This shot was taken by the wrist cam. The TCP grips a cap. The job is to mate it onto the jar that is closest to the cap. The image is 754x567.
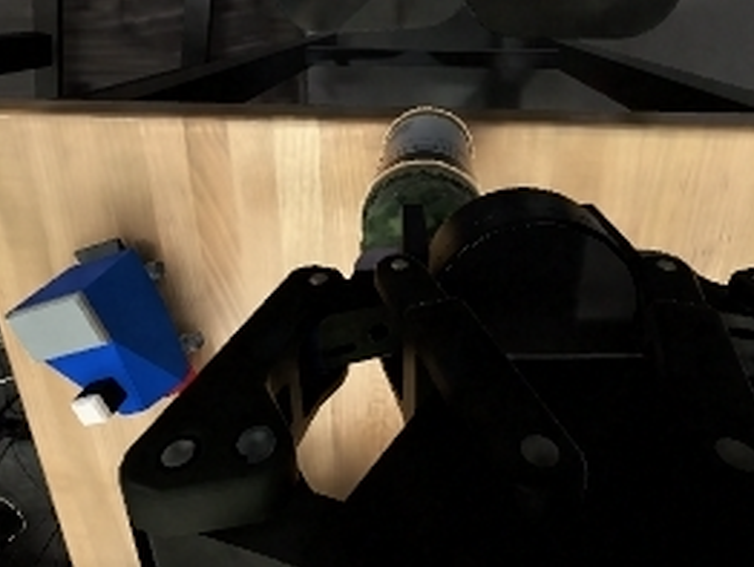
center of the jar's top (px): (422, 251)
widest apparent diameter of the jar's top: 125 px
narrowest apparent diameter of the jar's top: 109 px
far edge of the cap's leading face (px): (521, 350)
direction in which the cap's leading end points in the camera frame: [0.03, -0.33, 0.94]
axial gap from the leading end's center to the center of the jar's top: 29.1 mm
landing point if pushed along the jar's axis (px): (502, 227)
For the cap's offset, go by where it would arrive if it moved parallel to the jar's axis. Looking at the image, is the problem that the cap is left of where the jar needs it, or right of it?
It's right of it.
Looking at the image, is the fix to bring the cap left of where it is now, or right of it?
The fix is to bring it left.
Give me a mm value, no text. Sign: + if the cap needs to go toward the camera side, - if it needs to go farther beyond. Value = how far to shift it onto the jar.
-6.0
